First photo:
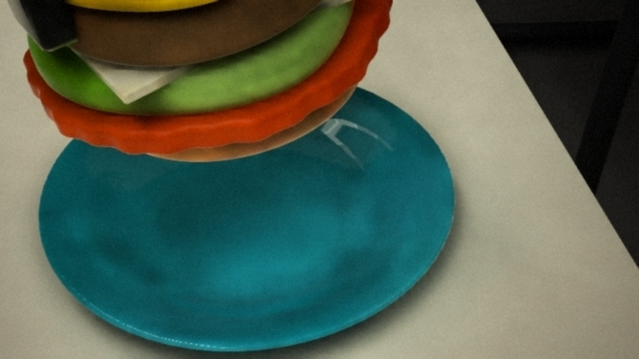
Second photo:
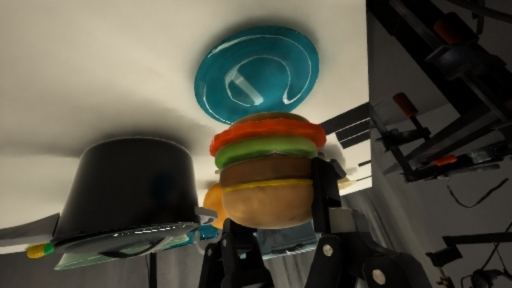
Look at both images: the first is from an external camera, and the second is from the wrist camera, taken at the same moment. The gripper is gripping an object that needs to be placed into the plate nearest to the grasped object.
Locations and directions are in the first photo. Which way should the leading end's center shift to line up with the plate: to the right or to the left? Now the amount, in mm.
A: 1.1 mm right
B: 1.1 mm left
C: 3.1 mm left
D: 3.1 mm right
A

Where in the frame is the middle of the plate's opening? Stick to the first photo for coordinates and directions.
(242, 198)

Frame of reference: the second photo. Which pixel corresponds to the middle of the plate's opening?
(258, 93)

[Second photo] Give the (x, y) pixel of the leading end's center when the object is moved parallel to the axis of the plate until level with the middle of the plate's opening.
(257, 94)

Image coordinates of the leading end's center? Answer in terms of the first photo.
(232, 76)

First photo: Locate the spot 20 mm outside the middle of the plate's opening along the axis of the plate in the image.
(239, 129)

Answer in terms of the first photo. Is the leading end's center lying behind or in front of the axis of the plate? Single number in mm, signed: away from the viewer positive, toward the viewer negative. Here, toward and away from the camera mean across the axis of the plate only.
-0.8

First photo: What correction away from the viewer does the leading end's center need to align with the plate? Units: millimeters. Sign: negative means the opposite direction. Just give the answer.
0.8

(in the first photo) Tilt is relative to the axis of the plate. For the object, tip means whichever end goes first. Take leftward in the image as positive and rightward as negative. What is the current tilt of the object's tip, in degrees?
-11°

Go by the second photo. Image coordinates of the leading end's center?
(268, 130)

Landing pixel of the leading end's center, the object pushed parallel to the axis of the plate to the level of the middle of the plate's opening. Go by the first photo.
(238, 200)

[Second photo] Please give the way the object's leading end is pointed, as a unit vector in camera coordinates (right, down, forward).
[-0.07, -0.94, 0.33]

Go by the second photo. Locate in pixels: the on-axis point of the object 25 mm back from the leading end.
(272, 163)

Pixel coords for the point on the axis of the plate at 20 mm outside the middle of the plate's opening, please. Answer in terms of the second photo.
(264, 112)

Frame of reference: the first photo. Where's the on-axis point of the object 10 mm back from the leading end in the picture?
(222, 40)

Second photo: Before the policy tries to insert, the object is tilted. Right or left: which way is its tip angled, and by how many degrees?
Right, 10 degrees

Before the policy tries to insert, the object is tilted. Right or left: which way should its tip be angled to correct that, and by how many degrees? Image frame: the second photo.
Left, 10 degrees

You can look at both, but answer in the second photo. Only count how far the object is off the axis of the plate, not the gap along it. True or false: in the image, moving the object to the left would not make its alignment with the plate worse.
False
